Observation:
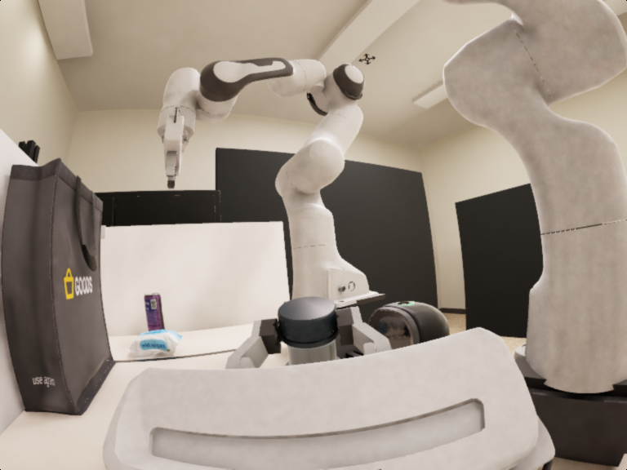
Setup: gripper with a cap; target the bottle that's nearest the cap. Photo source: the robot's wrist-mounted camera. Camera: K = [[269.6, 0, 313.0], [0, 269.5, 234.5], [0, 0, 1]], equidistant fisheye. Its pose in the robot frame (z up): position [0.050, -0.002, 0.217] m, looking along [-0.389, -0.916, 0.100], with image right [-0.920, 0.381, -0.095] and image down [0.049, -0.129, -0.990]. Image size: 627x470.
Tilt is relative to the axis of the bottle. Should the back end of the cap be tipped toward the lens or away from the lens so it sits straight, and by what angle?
Away from the lens, 15°
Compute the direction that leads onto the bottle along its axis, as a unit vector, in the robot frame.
[0.00, 0.00, -1.00]
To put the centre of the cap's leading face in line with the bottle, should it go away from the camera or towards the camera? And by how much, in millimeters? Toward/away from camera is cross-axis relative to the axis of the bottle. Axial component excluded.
Unclear from this view: probably between 5.0 mm towards and 5.0 mm away. A closer look or another angle would help.
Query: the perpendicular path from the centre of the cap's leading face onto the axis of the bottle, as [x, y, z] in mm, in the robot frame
[-0.5, -0.1, 0.0]
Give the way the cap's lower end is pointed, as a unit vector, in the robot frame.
[-0.09, -0.24, -0.97]
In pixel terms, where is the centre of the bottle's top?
(310, 341)
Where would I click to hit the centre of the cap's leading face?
(309, 332)
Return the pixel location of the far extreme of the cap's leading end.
(308, 319)
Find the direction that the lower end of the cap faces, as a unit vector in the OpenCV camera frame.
[0.09, 0.98, 0.16]
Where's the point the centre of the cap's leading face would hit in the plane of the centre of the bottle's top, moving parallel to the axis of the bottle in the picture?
(310, 341)
